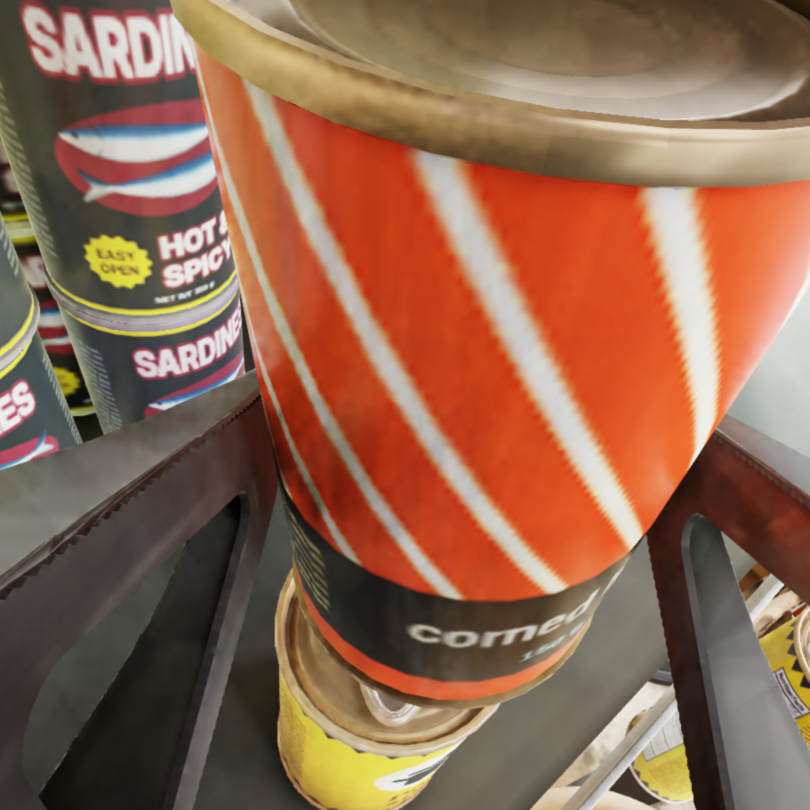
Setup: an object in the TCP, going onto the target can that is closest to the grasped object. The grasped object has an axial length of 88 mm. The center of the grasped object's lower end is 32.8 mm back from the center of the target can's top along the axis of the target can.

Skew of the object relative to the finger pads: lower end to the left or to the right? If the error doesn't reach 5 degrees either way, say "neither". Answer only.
neither
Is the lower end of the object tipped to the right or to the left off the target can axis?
right
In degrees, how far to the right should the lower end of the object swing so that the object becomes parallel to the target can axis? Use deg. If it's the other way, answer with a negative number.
-6.0
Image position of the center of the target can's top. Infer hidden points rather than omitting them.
(402, 617)
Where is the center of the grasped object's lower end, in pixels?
(447, 552)
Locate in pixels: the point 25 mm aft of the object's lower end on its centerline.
(463, 470)
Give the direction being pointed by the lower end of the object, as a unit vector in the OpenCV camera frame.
[-0.09, 0.63, 0.77]
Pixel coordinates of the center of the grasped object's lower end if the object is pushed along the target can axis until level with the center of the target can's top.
(417, 623)
